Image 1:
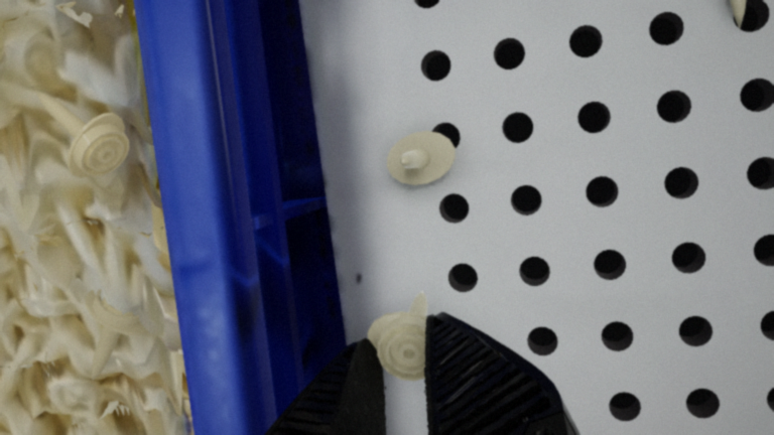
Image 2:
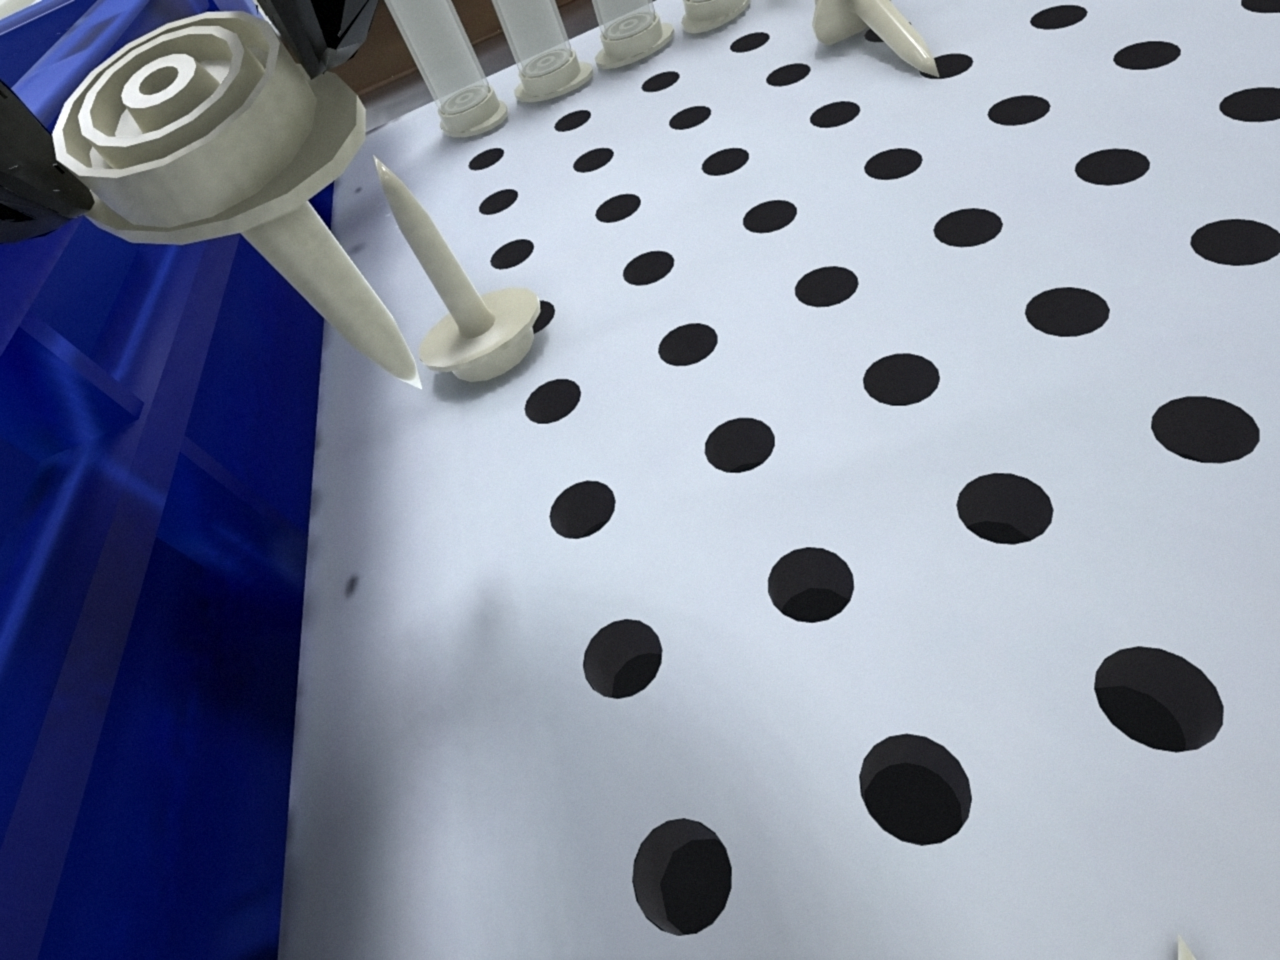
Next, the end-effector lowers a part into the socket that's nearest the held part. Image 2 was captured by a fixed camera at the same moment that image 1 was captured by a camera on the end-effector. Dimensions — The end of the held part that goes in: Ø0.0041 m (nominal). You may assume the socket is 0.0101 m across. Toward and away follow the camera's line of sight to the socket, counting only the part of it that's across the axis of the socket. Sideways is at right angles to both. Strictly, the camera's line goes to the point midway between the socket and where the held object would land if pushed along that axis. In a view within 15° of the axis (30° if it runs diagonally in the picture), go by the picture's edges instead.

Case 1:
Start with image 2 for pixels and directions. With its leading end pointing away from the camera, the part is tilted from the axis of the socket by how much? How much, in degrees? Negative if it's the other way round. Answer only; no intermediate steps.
13
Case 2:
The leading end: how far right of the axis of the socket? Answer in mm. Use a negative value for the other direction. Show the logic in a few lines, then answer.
Leading end at (422,389), socket at (582,508)
Gap along the axis ≈ 28.2 mm
Pushed straight in, it lands at (521,519)
Its miss has a component of 55.7 px left
Scale that way ≈ 6.86 px/mm
Offset = 55.7 / 6.86 = 8.1 mm
Answer: -8.1
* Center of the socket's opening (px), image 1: (462,277)
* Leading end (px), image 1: (422,290)
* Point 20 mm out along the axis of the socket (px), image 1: (456,290)
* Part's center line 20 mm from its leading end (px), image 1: (416,320)
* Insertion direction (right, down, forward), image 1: [0.21, -0.11, 0.97]
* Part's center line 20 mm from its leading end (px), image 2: (321,271)
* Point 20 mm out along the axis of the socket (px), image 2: (526,419)
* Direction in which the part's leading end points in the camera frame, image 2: [0.18, 0.43, 0.89]
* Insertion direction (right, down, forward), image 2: [0.28, 0.58, 0.76]
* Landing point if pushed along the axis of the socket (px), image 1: (435,273)
